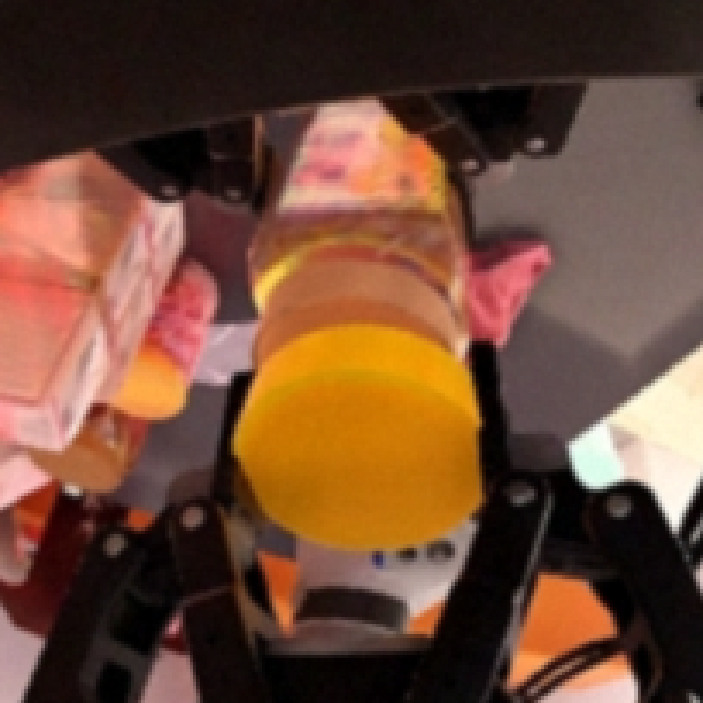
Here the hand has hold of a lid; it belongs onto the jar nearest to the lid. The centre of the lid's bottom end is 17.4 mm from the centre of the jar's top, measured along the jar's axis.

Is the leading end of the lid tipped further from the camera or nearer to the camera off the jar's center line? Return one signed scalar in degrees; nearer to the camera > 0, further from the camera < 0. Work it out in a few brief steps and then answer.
If it were straight, the lid would be seen about 55° from end-on
It's seen about 42° from end-on
Its tail end leans 55 - 42 = 13° nearer to the camera, so its leading end points further from the camera
Final answer: -13
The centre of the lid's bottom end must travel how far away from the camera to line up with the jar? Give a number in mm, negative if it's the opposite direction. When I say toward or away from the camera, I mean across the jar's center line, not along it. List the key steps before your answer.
Leading end at [366, 427], jar at [353, 372]
Gap along the axis ≈ 17.4 mm
Pushed straight on, it lands at [372, 372]
Its miss has a component of 2.1 px nearer to the camera
Scale that way ≈ 2.46 px/mm
Offset = 2.1 / 2.46 = 0.9 mm
Final answer: 0.9
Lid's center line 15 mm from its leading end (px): [361, 472]
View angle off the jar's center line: 51°
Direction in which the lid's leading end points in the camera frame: [0.06, -0.57, 0.82]
